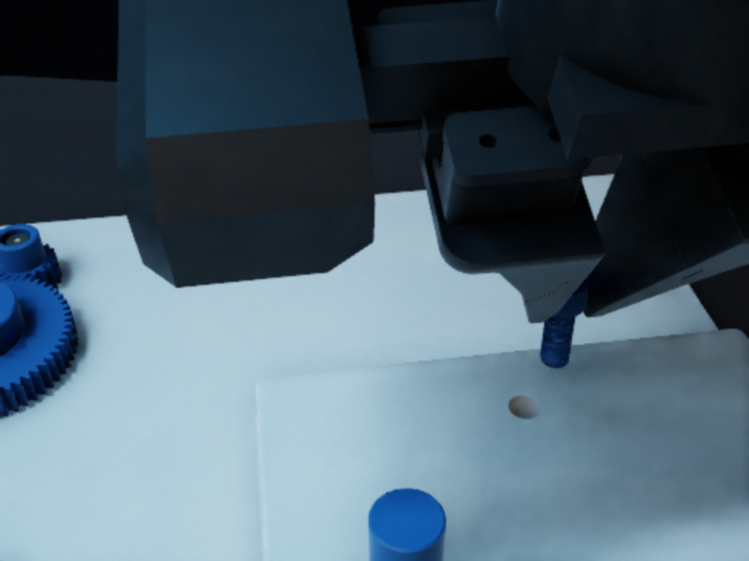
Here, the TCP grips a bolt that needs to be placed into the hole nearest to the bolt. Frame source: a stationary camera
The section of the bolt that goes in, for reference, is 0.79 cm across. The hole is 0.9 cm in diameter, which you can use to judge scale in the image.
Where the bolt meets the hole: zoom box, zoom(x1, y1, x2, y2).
zoom(460, 270, 650, 460)
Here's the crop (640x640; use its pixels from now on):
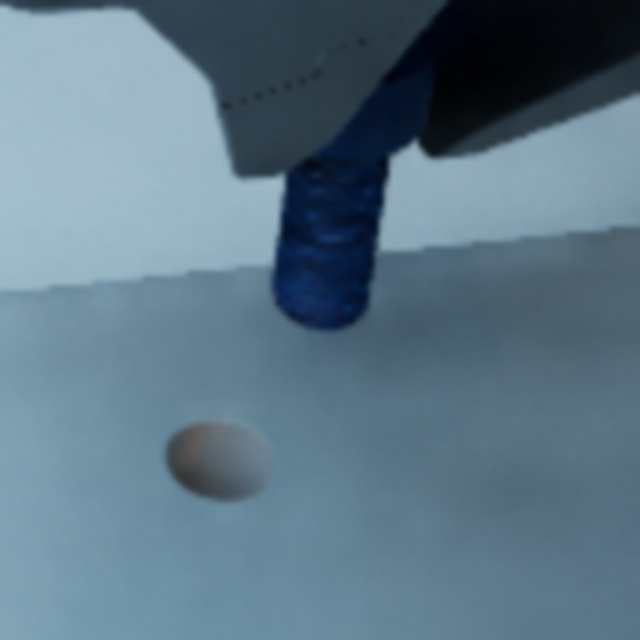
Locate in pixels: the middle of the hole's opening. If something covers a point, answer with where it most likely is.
x=221, y=458
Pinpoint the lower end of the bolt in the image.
x=319, y=296
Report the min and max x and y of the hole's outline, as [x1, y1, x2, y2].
[167, 419, 275, 498]
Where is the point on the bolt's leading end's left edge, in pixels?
x=270, y=288
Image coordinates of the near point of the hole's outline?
x=214, y=498
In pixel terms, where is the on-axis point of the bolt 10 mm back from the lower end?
x=332, y=205
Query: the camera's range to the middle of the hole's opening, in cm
26.0 cm
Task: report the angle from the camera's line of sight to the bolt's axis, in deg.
46.6
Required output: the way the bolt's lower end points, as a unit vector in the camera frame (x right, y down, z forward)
[0.03, 0.77, 0.63]
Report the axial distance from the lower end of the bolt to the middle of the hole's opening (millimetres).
14.4
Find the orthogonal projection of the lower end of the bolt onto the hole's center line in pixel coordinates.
x=238, y=334
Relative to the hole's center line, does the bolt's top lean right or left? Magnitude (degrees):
0.8° left
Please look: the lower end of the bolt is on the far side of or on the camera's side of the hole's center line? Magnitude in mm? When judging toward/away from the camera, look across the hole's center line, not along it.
6.0 mm to the far side
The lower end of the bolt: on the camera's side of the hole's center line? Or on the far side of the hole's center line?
far side
